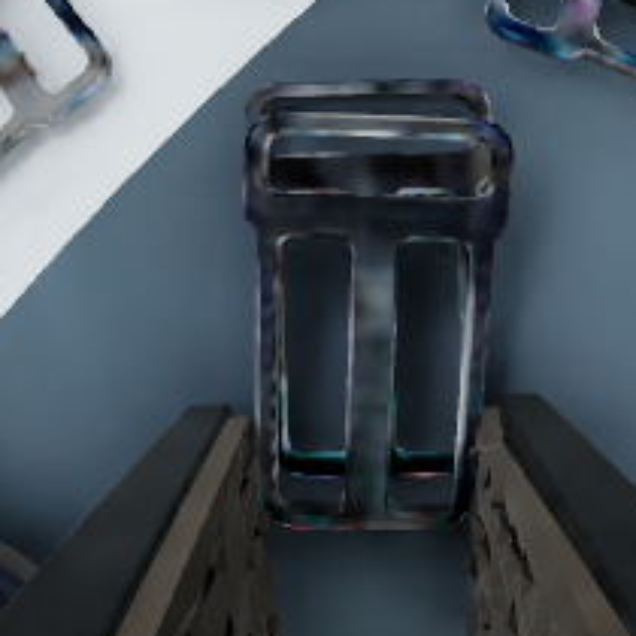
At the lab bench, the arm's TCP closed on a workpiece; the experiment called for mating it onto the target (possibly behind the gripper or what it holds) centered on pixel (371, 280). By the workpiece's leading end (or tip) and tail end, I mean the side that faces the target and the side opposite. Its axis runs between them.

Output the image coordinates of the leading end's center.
(372, 327)
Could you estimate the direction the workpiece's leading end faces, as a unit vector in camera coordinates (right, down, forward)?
[-0.01, -0.28, 0.96]
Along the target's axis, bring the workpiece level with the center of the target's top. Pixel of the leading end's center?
(372, 325)
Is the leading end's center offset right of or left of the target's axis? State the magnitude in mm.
0.0 mm
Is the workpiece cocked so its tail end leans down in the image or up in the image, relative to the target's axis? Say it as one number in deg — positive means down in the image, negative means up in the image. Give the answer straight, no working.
5.1
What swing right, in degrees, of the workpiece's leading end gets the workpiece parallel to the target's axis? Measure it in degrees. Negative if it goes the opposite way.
-0.5
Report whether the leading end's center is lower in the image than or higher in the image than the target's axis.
lower
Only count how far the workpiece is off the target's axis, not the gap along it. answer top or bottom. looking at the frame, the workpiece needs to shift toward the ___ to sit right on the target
top
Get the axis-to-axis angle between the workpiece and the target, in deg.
5.2°
